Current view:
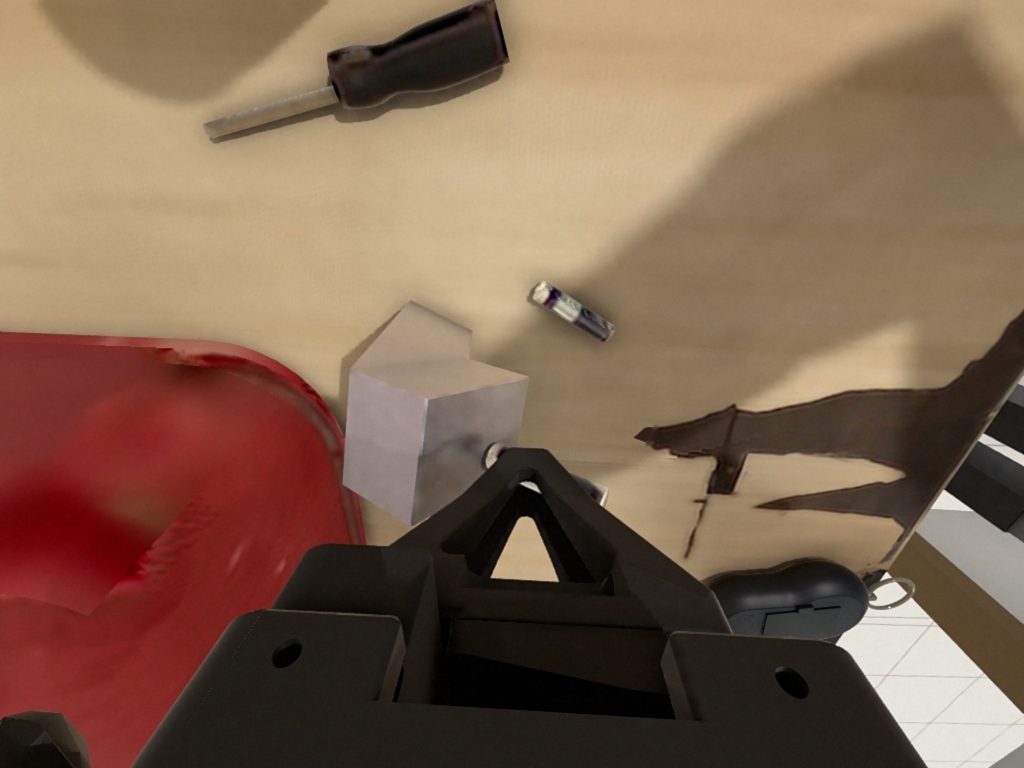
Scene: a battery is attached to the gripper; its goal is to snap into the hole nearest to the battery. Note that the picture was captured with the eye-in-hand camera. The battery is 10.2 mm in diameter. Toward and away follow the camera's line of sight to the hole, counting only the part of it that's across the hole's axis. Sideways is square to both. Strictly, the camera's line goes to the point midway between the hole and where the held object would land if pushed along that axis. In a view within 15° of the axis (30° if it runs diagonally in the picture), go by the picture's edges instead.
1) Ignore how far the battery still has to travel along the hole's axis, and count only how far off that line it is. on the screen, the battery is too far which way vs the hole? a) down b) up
b
